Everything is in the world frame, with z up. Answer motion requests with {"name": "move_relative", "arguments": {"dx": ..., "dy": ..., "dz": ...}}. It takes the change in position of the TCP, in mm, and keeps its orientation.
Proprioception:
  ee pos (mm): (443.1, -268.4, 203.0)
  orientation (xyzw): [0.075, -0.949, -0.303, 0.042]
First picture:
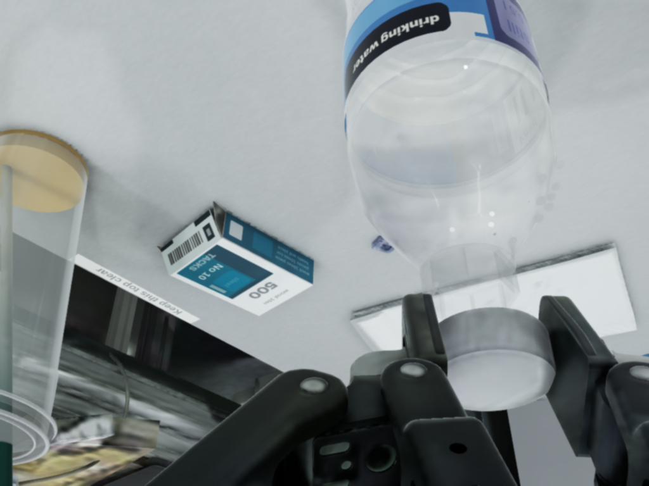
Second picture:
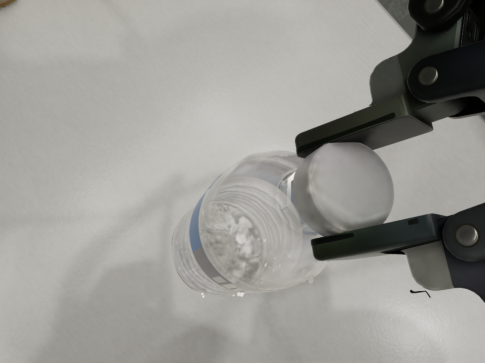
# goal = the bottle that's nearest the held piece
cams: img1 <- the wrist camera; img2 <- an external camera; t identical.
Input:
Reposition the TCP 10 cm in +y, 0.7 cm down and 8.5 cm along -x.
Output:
{"name": "move_relative", "arguments": {"dx": -85.0, "dy": 100.0, "dz": -7.0}}
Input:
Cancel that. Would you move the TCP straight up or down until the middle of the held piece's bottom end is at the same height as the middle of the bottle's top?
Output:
{"name": "move_relative", "arguments": {"dx": 0.0, "dy": 0.0, "dz": -11.6}}
